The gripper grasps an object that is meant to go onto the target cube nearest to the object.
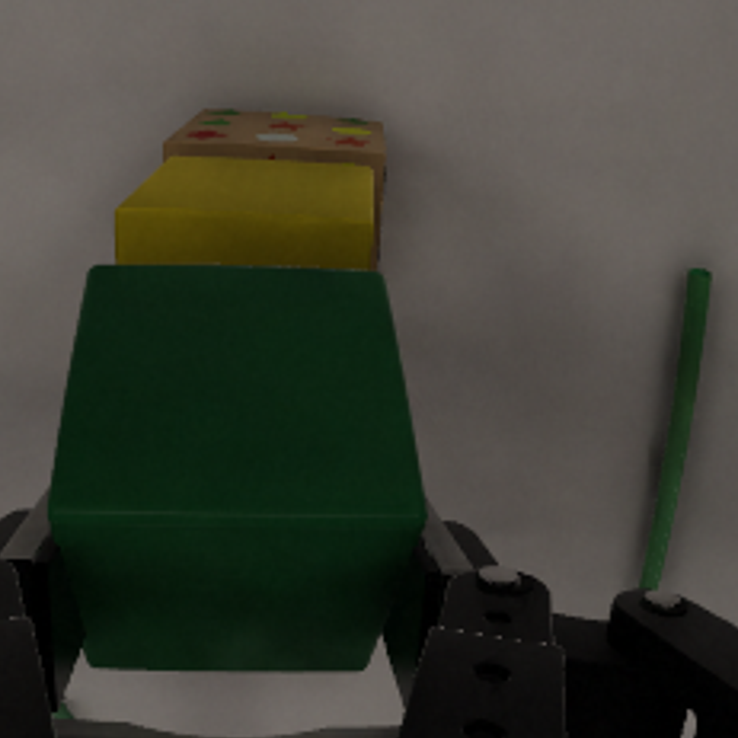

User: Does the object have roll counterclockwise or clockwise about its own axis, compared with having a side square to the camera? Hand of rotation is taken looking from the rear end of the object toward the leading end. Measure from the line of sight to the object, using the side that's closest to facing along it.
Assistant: clockwise

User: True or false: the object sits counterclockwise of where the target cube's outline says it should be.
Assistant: False.

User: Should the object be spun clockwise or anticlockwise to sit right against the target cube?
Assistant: anticlockwise

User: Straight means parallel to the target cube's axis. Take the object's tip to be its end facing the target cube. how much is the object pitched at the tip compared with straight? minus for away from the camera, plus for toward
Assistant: +17°

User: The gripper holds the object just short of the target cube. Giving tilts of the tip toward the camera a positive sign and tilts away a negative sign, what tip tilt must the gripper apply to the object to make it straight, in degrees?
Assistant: -17°

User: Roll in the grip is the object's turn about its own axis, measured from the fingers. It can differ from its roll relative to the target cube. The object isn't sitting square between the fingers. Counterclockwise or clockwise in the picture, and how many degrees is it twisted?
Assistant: Clockwise, 2°

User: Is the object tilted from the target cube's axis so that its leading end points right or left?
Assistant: left
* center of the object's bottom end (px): (232, 363)
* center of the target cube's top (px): (237, 334)
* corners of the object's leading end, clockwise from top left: (88, 257), (385, 265), (345, 449), (109, 444)
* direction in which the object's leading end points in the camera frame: [-0.01, -0.79, 0.62]
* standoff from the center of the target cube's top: 0.0130 m
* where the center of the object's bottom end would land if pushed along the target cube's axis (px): (242, 335)
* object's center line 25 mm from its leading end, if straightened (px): (209, 431)
